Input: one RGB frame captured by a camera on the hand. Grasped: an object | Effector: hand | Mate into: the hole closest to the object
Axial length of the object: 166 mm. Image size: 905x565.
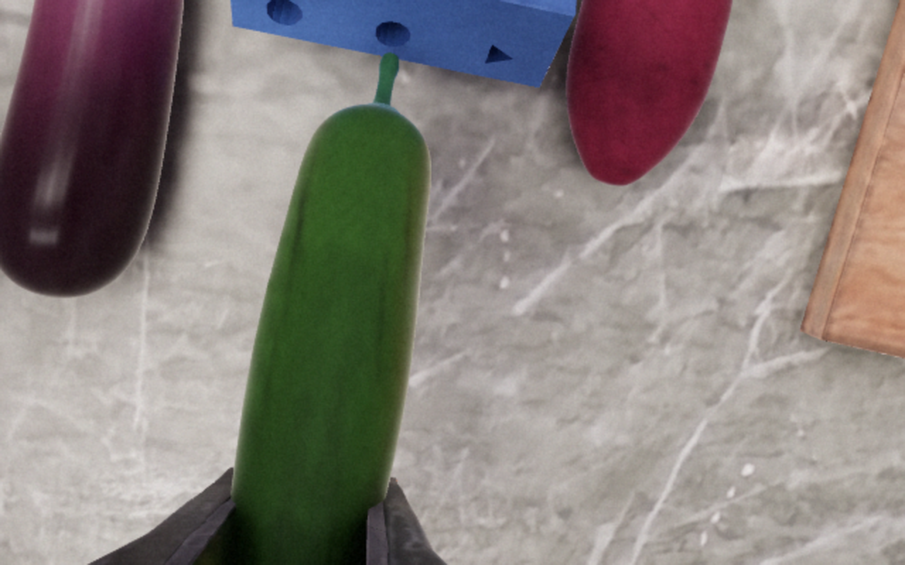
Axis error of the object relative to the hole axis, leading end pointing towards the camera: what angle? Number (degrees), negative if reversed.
-15

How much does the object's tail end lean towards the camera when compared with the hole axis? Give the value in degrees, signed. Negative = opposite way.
15

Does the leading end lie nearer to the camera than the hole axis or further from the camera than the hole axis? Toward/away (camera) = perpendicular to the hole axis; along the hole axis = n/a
Further

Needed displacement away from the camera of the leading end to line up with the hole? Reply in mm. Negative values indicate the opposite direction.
-4.9
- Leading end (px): (390, 59)
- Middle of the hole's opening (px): (392, 34)
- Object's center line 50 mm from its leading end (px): (364, 205)
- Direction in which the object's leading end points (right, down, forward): [0.06, -0.78, 0.62]
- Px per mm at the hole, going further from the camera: 2.8
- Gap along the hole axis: 3.7 mm
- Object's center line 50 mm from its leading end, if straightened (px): (363, 240)
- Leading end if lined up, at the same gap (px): (390, 46)
